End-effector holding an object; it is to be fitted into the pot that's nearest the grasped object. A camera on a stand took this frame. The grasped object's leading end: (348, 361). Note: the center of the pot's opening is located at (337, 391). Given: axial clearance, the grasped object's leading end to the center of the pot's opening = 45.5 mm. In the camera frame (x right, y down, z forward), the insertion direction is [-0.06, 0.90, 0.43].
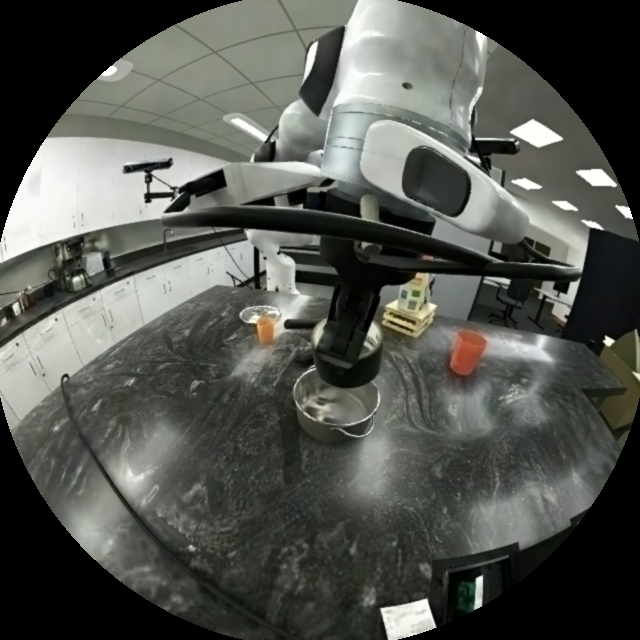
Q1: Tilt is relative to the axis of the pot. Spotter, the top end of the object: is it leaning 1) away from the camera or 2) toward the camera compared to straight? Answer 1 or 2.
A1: 2
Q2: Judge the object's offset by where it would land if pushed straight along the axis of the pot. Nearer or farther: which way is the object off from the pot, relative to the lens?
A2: Farther
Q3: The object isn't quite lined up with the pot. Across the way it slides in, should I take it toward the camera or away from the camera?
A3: toward
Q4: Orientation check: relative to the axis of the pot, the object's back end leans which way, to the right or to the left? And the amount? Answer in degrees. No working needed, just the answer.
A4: 7° left
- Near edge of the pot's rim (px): (331, 423)
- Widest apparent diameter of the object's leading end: 66 px
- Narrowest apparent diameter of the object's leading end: 49 px
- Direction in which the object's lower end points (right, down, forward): [0.09, 0.80, 0.59]
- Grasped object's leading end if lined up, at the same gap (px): (341, 365)
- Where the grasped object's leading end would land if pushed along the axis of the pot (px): (343, 387)
